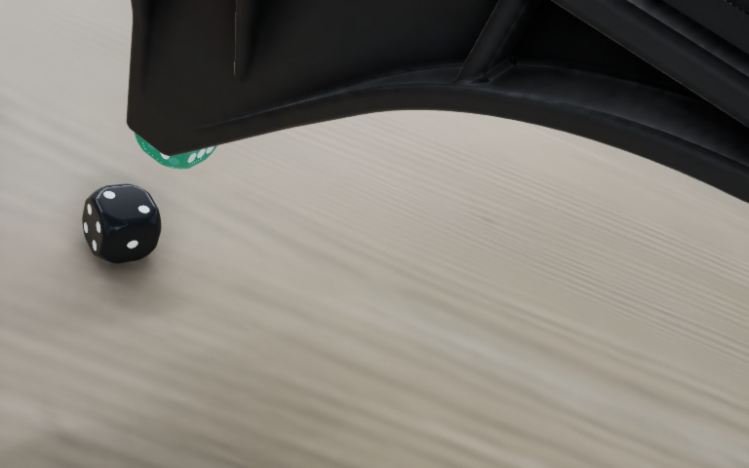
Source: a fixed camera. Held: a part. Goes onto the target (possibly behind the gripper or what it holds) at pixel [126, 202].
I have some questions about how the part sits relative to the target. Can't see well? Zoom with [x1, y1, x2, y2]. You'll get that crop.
[40, 60, 260, 280]
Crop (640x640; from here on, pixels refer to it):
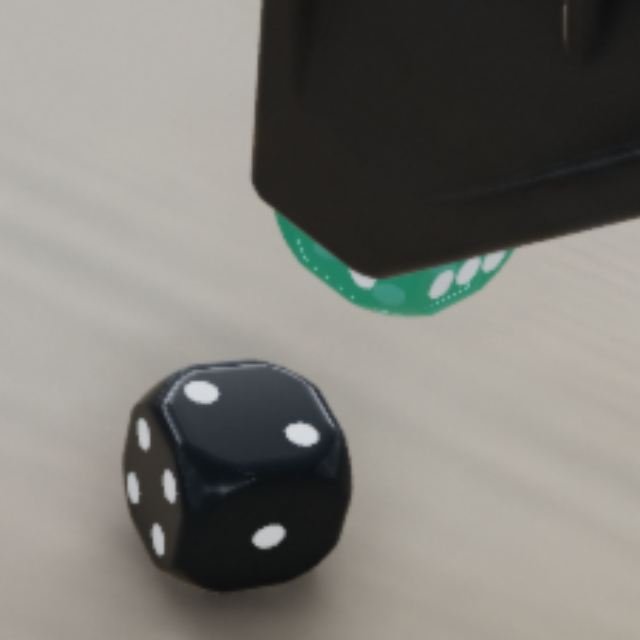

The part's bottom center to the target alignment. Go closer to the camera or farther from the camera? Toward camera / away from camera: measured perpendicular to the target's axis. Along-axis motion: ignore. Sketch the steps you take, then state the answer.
Bottom at [386, 259], target at [252, 412]
Gap along the axis ≈ 17.2 mm
Pushed straight on, it lands at [341, 425]
Its miss has a component of 9.5 px farther from the camera
Scale that way ≈ 8.21 px/mm
Offset = 9.5 / 8.21 = 1.2 mm
Answer: Closer

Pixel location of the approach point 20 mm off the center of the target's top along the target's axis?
[299, 214]

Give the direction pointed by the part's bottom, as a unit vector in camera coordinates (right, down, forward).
[-0.38, 0.69, 0.61]

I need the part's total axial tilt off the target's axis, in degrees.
1°
